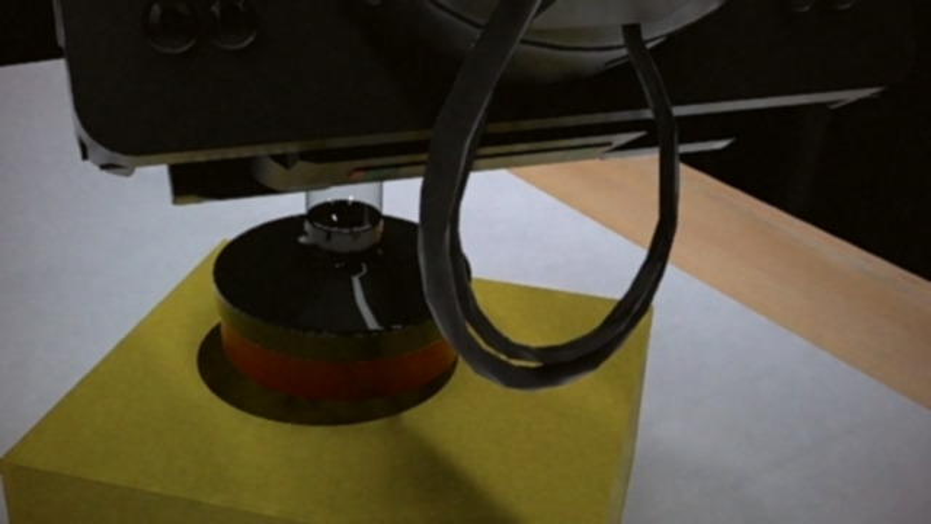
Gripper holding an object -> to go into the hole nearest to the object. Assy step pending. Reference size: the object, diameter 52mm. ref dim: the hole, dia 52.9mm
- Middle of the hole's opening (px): [329, 351]
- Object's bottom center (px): [342, 333]
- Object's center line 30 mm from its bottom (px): [344, 203]
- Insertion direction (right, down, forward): [-0.04, 0.89, 0.45]
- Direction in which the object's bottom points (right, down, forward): [-0.06, 0.88, 0.47]
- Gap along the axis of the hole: 1 mm
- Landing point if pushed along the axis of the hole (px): [342, 337]

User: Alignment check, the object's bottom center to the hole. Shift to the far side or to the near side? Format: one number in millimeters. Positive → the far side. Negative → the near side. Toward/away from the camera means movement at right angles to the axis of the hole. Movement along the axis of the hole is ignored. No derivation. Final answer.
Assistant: -6

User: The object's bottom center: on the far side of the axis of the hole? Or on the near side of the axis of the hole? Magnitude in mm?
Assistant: Far side, 6 mm

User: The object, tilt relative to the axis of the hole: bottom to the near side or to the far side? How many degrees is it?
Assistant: Far side, 1 degree
